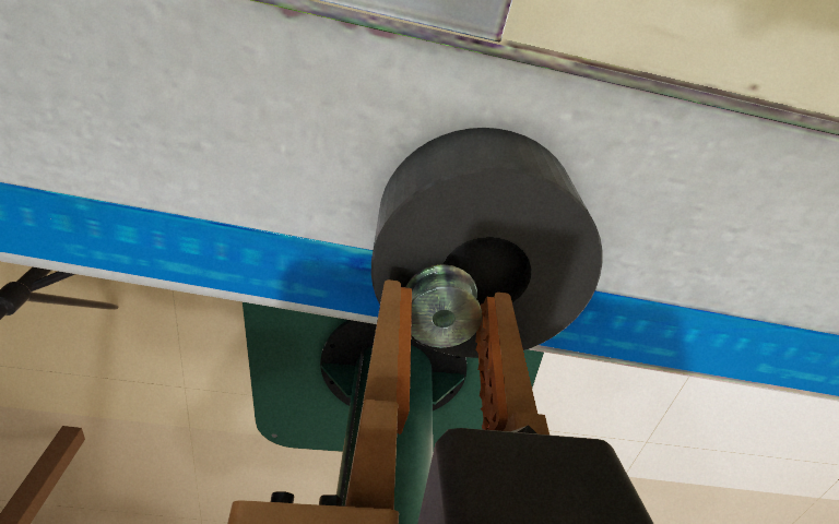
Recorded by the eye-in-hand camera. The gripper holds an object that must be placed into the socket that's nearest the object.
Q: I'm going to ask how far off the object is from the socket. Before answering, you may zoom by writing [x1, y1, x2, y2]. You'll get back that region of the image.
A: [310, 150, 630, 470]
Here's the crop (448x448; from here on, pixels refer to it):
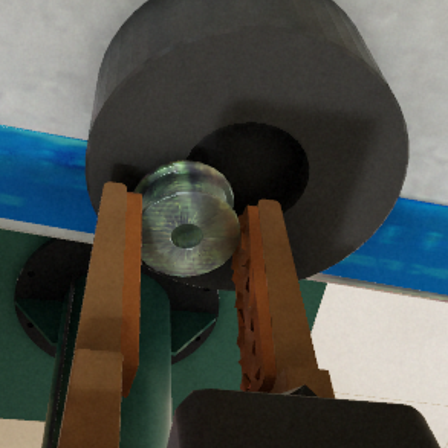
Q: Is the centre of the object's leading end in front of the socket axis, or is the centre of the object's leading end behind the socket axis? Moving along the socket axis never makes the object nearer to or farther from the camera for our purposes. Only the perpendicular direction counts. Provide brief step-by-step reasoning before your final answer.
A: Leading end at (182, 202), socket at (245, 176)
Gap along the axis ≈ 1.5 mm
Pushed straight in, it lands at (182, 198)
Its miss has a component of 15.5 px away from the viewer
Scale that way ≈ 3.99 px/mm
Offset = 15.5 / 3.99 = 3.9 mm
=> Behind
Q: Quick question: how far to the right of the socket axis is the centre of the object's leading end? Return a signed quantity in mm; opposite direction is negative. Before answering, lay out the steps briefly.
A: Leading end at (182, 202), socket at (245, 176)
Gap along the axis ≈ 1.5 mm
Pushed straight in, it lands at (182, 198)
Its miss has a component of 65.0 px to the left
Scale that way ≈ 4.99 px/mm
Offset = 65.0 / 4.99 = 13.0 mm
=> -13.0
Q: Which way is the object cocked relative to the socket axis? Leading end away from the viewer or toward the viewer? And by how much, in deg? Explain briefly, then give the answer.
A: Leading end at (182, 202)
10 mm back along its center line: (186, 234)
If it were straight, that would be at (184, 234)
The difference has a component of 0.4 px toward the viewer
At about 4.05 px/mm, that's 0.4 / 4.05 = 0.1 mm
Its tail end leans asin(0.1 / 10) = 1° that way, so its leading end points away from the viewer
=> Away, 1°
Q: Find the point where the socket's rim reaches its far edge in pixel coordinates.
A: (249, 225)
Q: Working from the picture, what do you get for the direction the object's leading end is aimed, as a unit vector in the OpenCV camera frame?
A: [-0.04, -0.54, 0.84]
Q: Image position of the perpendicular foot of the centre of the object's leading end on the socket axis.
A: (246, 180)
